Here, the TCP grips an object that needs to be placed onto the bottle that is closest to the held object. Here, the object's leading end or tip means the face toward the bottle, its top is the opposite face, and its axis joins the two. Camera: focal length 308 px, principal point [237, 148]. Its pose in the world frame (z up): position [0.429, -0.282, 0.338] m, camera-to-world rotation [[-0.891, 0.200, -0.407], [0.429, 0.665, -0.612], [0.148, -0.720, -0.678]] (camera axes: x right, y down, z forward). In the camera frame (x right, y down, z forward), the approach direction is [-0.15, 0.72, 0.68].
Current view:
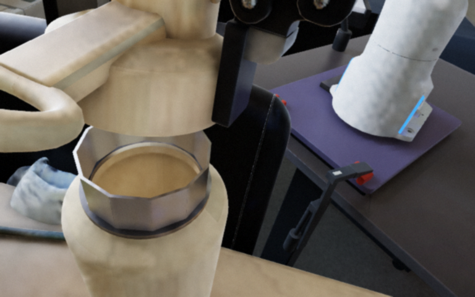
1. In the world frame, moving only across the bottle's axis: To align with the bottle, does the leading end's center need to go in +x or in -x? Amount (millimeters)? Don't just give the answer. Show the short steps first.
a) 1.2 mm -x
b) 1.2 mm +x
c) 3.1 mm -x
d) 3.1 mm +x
Move right ≈ -2.4 mm, along [-0.98, 0.20, 0.00]
Move away from the camera ≈ -3.7 mm, along [-0.20, -0.98, 0.00]
x: -2.4 × -0.98 + -3.7 × -0.2 = 3.1 mm
Answer: d

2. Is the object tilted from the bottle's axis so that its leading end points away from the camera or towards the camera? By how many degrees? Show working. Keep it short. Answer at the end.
Leading end at [148, 92]
30 mm back along its center line: [150, 19]
If it were straight, that would be at [144, 22]
The difference has a component of 4.7 px away from the camera
At about 1.12 px/mm, that's 4.7 / 1.12 = 4.2 mm
Its top leans asin(4.2 / 30) = 8° that way, so its leading end points towards the camera
Answer: Towards, 8°

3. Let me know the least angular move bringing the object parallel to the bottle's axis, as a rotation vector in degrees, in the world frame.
[-7, 6, 0]

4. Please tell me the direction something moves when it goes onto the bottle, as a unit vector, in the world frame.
[0.00, 0.00, -1.00]

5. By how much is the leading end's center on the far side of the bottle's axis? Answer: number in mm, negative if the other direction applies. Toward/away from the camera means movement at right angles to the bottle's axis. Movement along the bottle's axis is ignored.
3.7

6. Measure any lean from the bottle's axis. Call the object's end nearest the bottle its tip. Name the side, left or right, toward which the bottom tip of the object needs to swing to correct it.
right

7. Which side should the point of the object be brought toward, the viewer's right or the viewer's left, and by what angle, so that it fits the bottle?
The viewer's right, 5°

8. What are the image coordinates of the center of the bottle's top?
[146, 147]

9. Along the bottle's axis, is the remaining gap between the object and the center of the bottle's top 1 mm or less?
No

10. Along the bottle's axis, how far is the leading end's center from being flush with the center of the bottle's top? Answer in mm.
28.7 mm

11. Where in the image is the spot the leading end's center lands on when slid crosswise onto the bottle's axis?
[142, 97]

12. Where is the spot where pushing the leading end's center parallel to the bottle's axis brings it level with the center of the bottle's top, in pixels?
[151, 141]
